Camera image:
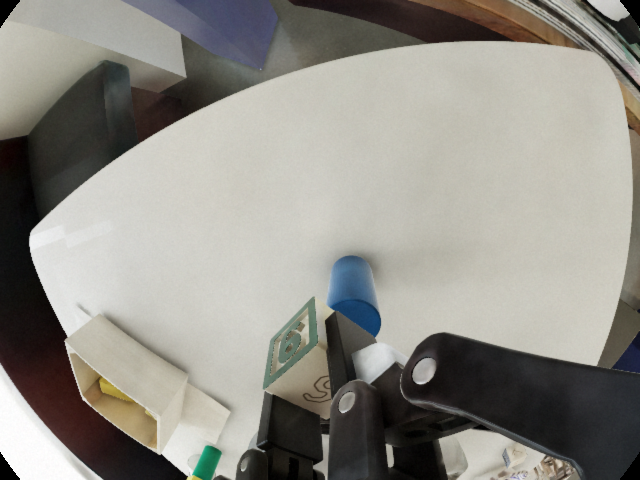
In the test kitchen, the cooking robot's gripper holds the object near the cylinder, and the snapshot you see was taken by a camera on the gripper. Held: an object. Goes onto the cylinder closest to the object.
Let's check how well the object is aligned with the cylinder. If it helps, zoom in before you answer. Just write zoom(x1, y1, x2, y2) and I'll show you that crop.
zoom(200, 210, 400, 410)
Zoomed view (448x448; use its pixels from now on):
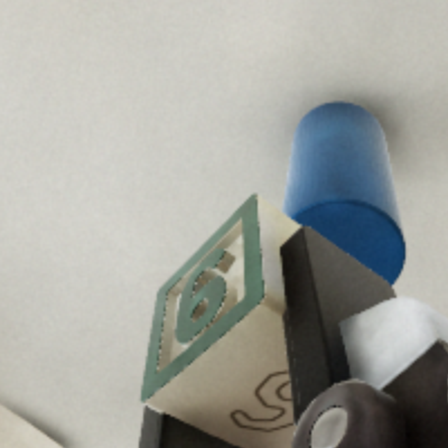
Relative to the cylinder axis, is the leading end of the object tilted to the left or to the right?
left
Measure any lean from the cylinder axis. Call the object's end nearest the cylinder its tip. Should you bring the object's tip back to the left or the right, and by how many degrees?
The right, 9°
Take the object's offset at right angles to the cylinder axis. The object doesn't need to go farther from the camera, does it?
Yes, it does.
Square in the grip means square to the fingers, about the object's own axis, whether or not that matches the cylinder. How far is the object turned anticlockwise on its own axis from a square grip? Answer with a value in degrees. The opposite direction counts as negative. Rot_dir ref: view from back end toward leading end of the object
-1
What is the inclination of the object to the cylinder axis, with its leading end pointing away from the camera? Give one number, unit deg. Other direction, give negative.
0
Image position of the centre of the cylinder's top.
[340, 258]
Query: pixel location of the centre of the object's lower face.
[264, 283]
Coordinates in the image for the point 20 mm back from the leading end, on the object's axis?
[271, 355]
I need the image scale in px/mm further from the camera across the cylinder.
3.7
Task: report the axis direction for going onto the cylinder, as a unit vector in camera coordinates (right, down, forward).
[0.09, -0.29, 0.95]
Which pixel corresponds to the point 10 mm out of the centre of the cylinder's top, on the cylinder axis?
[341, 286]
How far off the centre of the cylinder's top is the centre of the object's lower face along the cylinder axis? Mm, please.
14.7 mm
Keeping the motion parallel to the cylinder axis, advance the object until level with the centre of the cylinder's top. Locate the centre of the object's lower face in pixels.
[270, 242]
